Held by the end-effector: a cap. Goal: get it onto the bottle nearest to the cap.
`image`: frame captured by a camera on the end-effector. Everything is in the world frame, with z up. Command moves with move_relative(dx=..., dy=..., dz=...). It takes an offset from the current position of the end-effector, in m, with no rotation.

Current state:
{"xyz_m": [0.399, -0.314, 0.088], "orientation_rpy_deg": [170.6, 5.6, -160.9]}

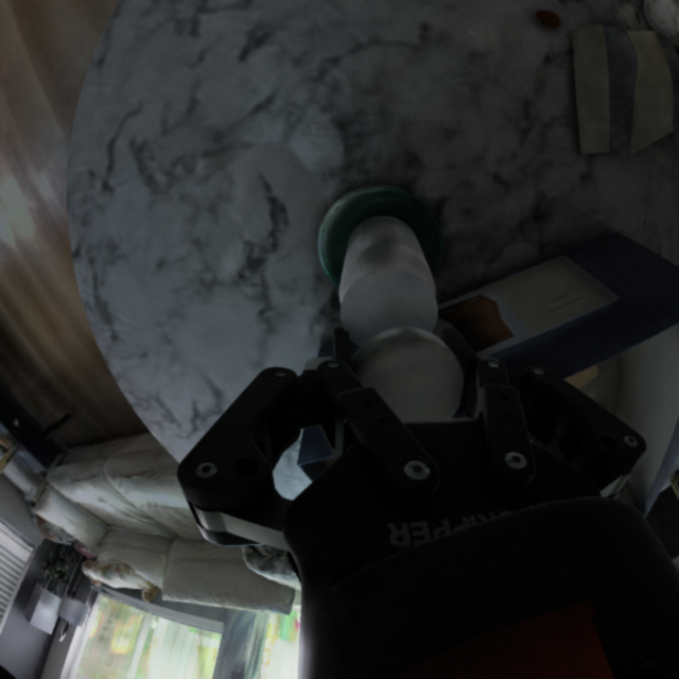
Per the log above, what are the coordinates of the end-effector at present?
[0.399, -0.314, 0.088]
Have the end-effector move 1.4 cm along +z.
move_relative(dx=0.000, dy=0.000, dz=0.014)
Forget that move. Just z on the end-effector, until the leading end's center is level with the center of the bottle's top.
move_relative(dx=0.000, dy=0.000, dz=-0.016)
